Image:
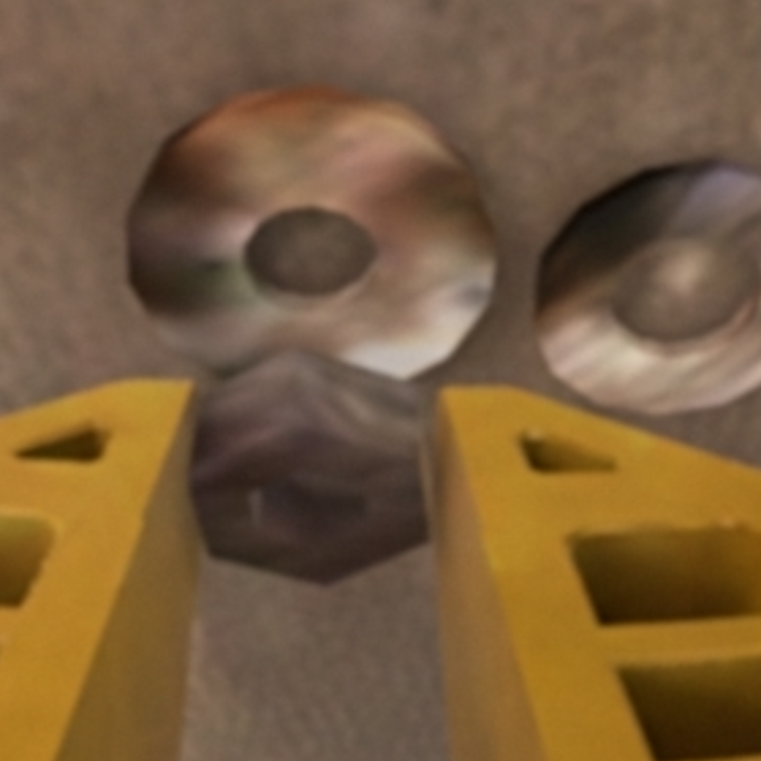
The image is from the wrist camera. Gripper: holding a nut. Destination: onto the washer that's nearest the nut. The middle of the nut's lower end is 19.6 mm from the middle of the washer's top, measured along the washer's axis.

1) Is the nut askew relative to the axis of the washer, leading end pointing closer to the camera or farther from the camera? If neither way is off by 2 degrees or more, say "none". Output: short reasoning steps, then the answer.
Leading end at (312, 434)
10 mm back along its center line: (309, 549)
If it were straight, that would be at (312, 541)
The difference has a component of 8.7 px farther from the camera
At about 10.22 px/mm, that's 8.7 / 10.22 = 0.9 mm
Its back end leans asin(0.9 / 10) = 5° that way, so its leading end points closer to the camera
=> Closer
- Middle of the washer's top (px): (310, 261)
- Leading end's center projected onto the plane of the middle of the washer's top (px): (311, 265)
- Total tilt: 5 degrees
